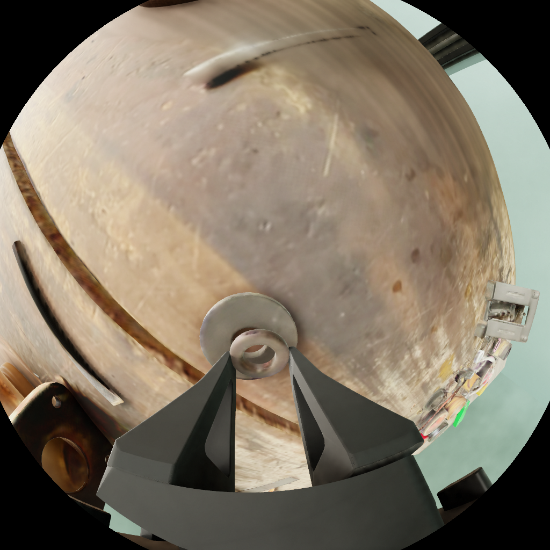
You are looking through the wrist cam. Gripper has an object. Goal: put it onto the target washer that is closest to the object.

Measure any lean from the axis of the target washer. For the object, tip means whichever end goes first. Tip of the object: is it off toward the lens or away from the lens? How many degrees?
Toward the lens, 6°

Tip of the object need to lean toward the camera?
No

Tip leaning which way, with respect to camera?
Toward the camera.

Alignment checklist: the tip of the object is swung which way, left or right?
right

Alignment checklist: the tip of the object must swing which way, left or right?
left

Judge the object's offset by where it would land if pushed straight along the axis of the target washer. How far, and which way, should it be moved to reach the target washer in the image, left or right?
4.6 mm left

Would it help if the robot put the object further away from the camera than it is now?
No

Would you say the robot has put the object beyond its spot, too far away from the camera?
Yes

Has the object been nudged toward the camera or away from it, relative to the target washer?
Away from it
